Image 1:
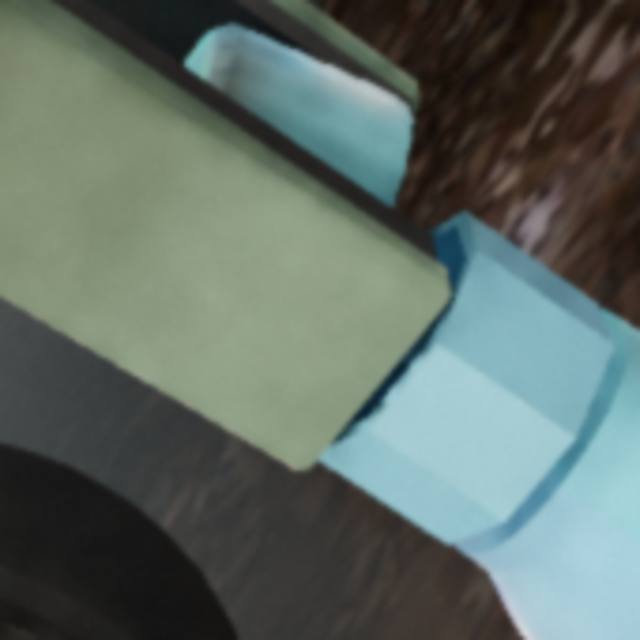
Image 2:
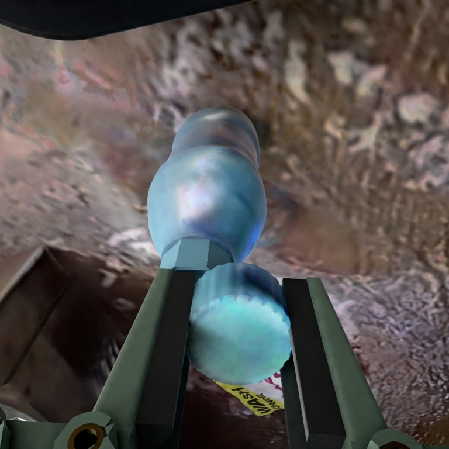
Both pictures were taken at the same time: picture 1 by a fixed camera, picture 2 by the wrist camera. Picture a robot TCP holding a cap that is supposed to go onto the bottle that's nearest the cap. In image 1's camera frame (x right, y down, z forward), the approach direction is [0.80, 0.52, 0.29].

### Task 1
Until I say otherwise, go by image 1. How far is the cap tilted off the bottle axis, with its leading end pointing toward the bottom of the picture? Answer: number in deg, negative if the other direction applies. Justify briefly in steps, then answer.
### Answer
Leading end at (336, 251)
10 mm back along its center line: (243, 208)
If it were straight, that would be at (252, 194)
The difference has a component of 16.6 px toward the bottom of the picture
At about 10.47 px/mm, that's 16.6 / 10.47 = 1.6 mm
Its back end leans asin(1.6 / 10) = 9° that way, so its leading end points toward the top of the picture
So: -9
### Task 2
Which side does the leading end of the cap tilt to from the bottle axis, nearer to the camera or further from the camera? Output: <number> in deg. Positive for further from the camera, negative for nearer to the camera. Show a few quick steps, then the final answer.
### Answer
If it were straight, the cap would be seen about 75° from end-on
It's seen about 78° from end-on
Its back end leans 78 - 75 = 3° further from the camera, so its leading end points nearer to the camera
So: -3
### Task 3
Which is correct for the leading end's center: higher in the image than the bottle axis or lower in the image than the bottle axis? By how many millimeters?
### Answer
3.5 mm higher
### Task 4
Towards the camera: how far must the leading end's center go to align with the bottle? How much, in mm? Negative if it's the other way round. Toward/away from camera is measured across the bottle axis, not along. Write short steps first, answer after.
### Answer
Image 1: leading end at (336, 251), bottle at (388, 332)
Image 2: leading end at (237, 304), bottle at (192, 295)
Let g be the gap along the axis, d the offset away from image 1's camera, and s the offset downward in image 1
s ≈ -3.5 mm
In image 1 it looks 8.6 mm out along the axis: 0.96 g + 0.3 d = 8.6
In image 2 it looks 14.8 mm across the axis (right is positive): 0.91 d - 0.42 s = 14.8
Solving: g = 4.4 mm, d = 14.6 mm
So: 14.6
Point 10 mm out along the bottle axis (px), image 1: (301, 273)
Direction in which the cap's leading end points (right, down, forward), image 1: [0.89, 0.40, 0.23]
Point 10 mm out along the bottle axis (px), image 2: (189, 317)
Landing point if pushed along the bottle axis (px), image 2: (237, 295)
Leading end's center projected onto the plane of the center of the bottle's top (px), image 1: (372, 276)
